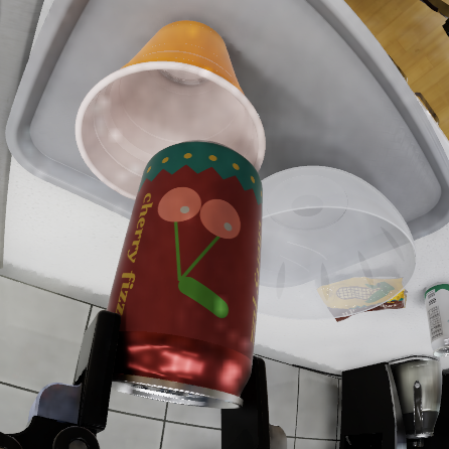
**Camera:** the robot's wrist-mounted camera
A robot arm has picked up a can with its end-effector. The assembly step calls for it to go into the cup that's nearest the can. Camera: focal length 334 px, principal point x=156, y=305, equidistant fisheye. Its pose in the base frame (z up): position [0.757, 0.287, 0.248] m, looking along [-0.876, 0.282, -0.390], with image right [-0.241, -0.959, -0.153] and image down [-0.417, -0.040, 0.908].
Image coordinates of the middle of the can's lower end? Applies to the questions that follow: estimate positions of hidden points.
x=204, y=174

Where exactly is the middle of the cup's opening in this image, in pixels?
x=167, y=148

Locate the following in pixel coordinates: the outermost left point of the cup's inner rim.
x=81, y=140

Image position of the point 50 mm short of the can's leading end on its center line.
x=190, y=262

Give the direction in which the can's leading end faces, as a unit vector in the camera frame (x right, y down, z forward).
[0.18, -0.92, 0.34]

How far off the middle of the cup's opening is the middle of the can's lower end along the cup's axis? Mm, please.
4.3 mm

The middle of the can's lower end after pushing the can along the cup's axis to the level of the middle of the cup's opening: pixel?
x=204, y=168

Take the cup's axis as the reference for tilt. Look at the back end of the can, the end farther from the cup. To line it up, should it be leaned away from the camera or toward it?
Toward it

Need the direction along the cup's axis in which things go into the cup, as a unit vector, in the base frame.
[0.00, 0.00, -1.00]

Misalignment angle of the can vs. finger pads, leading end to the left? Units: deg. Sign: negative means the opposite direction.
-0.2

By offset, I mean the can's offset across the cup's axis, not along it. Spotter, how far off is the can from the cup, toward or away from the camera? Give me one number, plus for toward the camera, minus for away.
-9.5 mm

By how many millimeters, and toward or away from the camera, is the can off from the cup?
9.5 mm away from the camera.

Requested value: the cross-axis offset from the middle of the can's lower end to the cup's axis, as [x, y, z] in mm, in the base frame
[14.5, 15.6, 0.0]

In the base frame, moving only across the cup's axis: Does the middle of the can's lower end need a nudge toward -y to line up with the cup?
no
